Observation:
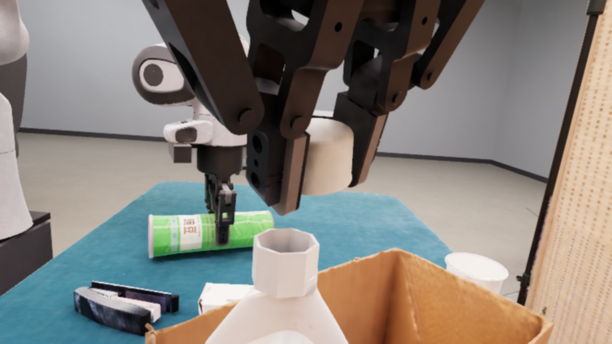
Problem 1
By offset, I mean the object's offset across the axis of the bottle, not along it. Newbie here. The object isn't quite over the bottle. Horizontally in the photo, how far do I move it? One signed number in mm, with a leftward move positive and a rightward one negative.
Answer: +9 mm
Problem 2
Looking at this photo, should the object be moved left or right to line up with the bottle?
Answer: It should be moved left.
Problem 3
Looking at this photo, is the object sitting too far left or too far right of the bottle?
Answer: It's sitting too far right.
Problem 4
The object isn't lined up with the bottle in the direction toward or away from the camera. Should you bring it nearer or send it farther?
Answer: Nearer
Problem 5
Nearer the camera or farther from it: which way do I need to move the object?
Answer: Nearer the camera.
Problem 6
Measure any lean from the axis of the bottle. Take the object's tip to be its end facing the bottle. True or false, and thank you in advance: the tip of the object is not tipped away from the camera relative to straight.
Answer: False
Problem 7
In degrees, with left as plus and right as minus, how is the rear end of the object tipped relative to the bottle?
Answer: +4°
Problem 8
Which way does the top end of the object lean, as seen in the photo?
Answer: Left
